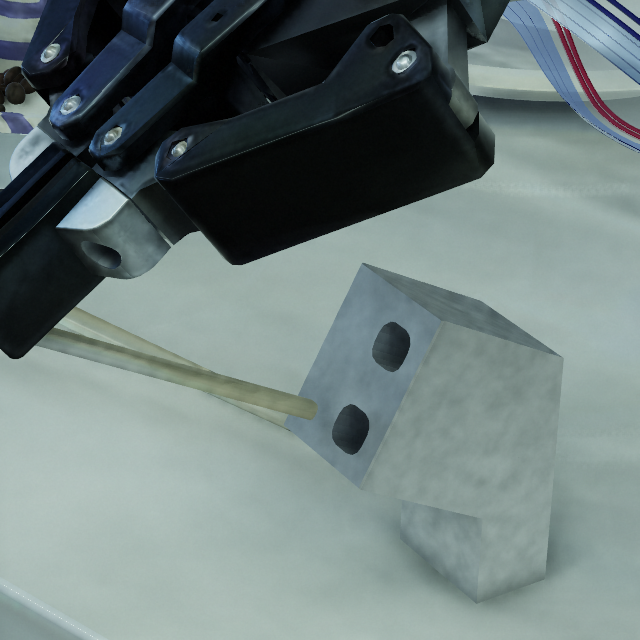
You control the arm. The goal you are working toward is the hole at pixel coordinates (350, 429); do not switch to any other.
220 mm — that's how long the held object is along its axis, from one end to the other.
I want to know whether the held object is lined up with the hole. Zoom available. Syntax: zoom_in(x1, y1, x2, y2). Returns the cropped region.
zoom_in(200, 320, 390, 510)
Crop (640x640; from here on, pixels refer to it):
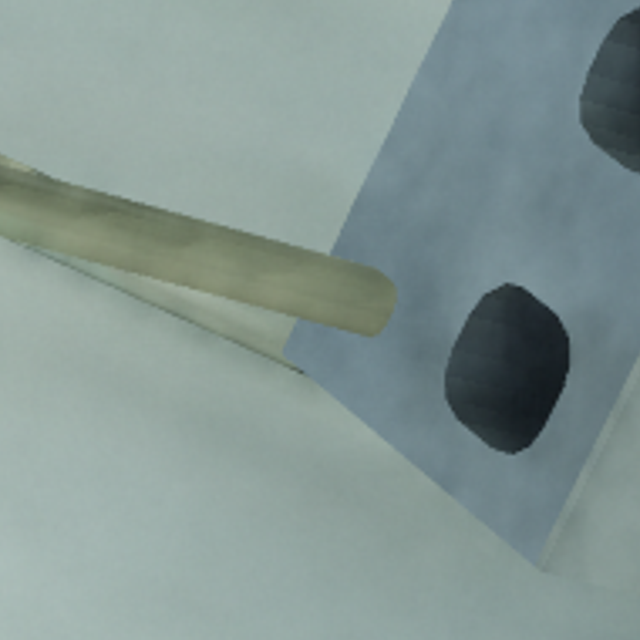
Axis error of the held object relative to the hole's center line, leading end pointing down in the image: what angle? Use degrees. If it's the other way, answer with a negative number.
+1
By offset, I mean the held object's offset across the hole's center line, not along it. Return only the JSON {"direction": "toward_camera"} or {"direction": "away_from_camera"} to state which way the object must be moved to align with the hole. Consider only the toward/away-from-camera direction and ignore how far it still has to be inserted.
{"direction": "toward_camera"}
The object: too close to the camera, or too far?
Too far
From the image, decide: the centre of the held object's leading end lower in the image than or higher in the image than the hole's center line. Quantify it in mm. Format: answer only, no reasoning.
higher, 2.1 mm
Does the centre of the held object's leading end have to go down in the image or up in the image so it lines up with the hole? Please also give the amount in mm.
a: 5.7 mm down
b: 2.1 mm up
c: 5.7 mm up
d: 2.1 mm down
d
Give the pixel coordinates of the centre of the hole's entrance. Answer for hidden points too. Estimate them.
[507, 369]
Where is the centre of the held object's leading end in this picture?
[370, 301]
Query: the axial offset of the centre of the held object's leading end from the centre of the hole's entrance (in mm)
6.4 mm
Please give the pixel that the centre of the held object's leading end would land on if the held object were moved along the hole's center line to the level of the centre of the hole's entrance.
[440, 320]
